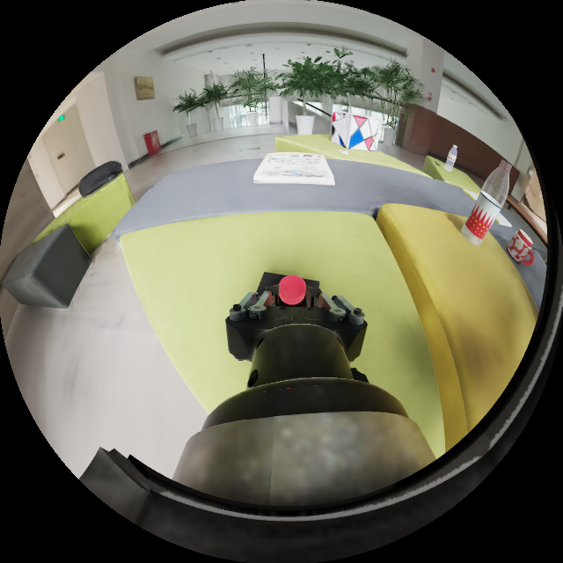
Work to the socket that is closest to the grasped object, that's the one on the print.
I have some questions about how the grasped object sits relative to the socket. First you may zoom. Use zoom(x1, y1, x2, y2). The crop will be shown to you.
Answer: zoom(240, 250, 340, 350)
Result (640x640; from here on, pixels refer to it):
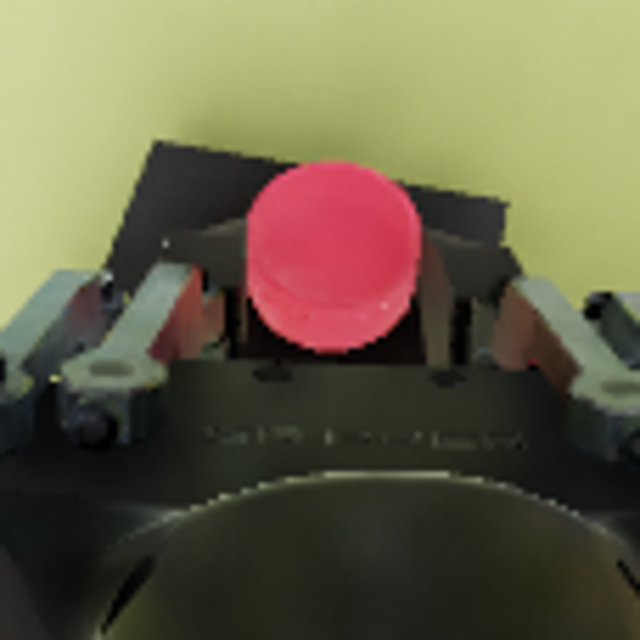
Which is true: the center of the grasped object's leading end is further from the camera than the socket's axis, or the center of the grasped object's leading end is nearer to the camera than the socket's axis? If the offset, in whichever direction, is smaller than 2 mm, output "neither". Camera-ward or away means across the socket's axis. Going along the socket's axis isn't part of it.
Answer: nearer
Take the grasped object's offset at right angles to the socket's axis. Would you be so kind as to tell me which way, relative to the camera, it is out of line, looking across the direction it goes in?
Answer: Toward the camera
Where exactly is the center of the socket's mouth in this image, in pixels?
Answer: [327, 271]
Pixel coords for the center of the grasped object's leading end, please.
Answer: [330, 281]
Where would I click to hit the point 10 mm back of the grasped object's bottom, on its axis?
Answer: [332, 254]
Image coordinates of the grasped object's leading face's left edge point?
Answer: [250, 277]
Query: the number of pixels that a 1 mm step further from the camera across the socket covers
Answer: 4.2
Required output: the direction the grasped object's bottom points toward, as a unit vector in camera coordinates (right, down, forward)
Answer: [0.02, 0.55, 0.84]
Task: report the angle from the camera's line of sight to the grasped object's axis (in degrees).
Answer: 30
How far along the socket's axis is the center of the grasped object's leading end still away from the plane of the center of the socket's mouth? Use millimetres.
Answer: 1.4 mm
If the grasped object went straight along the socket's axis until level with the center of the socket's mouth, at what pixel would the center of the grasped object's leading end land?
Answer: [330, 285]
